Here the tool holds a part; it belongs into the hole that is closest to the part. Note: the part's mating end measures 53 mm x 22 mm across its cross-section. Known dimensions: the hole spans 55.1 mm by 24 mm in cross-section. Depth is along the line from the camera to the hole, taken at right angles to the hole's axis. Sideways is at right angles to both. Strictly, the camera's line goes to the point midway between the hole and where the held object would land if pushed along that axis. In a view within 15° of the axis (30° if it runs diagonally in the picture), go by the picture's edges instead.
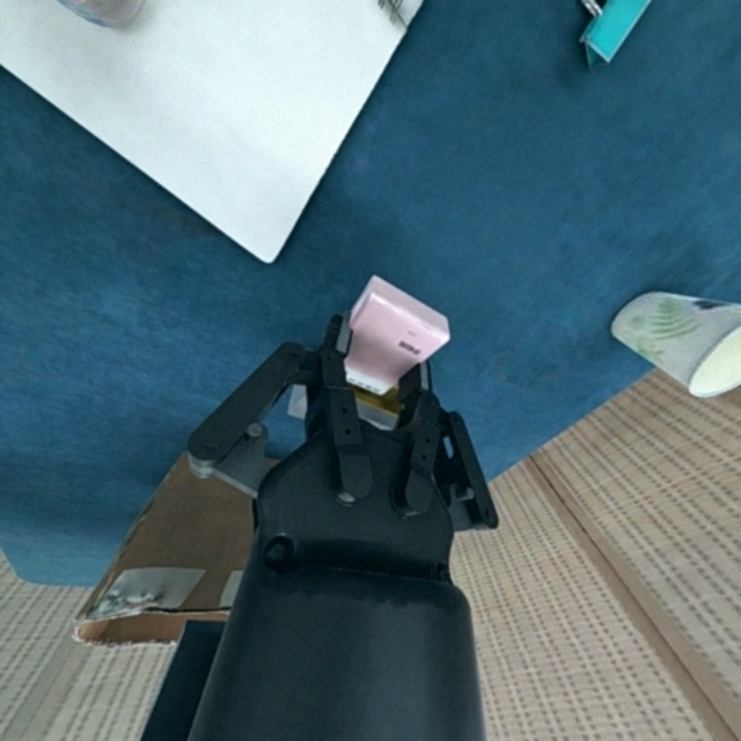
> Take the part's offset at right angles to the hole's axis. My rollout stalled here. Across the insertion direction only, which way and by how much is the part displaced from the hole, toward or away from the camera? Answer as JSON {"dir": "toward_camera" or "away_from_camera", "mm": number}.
{"dir": "toward_camera", "mm": 11}
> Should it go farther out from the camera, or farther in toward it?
Farther out from the camera, 11 mm.
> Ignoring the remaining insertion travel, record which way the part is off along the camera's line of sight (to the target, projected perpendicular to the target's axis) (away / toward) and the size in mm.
Toward, 11 mm
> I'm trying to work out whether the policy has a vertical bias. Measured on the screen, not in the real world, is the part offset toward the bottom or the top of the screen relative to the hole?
Top
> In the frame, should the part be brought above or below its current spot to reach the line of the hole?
Below
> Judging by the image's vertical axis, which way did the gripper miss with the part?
Up
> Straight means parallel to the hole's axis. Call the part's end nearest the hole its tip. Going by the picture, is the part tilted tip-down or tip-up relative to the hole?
tip-down
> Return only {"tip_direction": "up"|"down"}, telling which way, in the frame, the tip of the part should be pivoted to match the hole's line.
{"tip_direction": "up"}
